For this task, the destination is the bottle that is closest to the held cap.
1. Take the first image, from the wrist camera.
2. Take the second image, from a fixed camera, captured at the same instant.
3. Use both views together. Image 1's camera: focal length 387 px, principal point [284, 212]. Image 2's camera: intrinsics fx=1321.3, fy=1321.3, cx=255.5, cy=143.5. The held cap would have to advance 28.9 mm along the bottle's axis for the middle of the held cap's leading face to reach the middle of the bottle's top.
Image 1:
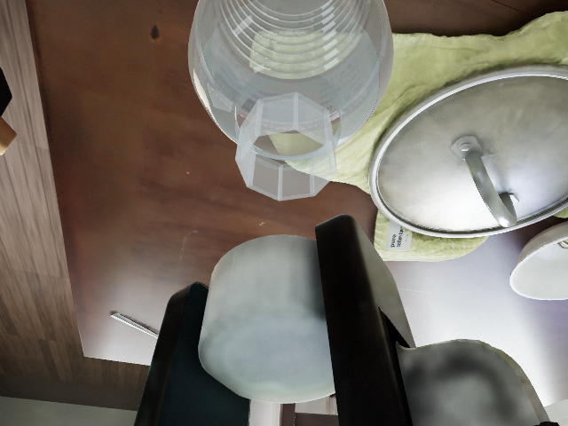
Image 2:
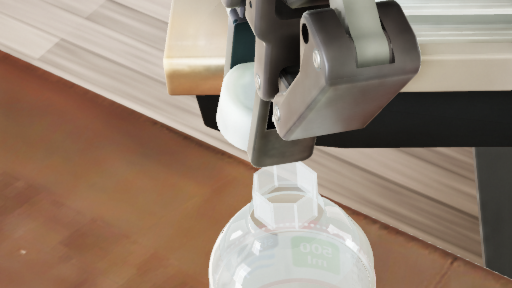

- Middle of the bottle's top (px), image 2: [284, 182]
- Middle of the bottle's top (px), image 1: [287, 166]
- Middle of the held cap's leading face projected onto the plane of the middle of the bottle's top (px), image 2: [264, 179]
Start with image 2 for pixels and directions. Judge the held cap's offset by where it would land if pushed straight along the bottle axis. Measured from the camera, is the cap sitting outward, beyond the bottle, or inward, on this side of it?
Outward
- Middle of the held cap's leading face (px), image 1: [283, 289]
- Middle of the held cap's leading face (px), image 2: [259, 121]
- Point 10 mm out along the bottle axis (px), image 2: [283, 163]
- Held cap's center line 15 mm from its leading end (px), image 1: [282, 354]
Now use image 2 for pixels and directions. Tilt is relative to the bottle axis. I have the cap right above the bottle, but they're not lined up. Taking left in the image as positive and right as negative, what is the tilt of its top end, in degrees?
-11.1°
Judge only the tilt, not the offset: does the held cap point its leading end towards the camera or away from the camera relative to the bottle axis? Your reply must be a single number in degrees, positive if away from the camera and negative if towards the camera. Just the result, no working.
+4.9
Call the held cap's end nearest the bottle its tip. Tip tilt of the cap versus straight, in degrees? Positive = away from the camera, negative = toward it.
+4.9°
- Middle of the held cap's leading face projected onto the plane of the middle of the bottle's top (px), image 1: [286, 188]
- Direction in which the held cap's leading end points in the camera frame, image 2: [-0.13, 0.65, 0.74]
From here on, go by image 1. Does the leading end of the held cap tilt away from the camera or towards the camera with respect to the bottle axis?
Away
